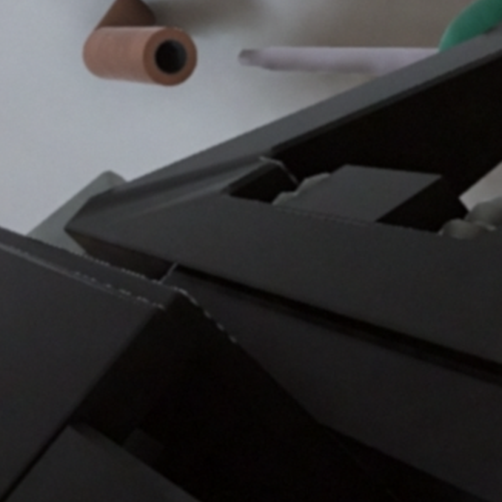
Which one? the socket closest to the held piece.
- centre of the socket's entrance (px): (170, 57)
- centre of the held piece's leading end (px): (239, 57)
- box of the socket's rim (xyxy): [154, 40, 186, 73]
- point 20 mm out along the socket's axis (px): (209, 59)
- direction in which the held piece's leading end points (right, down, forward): [-0.63, -0.02, 0.78]
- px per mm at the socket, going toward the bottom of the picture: 4.2
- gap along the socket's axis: 27.0 mm
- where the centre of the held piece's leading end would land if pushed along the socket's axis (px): (185, 55)
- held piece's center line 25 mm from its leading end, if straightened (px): (299, 61)

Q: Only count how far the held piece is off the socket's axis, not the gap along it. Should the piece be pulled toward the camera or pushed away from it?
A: pulled

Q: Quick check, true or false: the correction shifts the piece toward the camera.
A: True

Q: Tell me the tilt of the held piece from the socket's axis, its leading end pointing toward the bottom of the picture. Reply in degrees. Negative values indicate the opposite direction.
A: 1

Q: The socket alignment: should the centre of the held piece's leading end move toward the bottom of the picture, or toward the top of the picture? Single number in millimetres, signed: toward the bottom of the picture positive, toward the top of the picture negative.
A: 0.6

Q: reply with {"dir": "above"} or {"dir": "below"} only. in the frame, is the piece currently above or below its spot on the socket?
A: {"dir": "above"}

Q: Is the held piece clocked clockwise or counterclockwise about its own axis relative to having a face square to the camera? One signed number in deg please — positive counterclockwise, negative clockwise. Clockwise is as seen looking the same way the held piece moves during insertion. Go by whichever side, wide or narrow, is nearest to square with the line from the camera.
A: -3

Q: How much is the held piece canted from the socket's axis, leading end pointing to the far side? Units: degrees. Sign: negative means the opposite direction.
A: 0
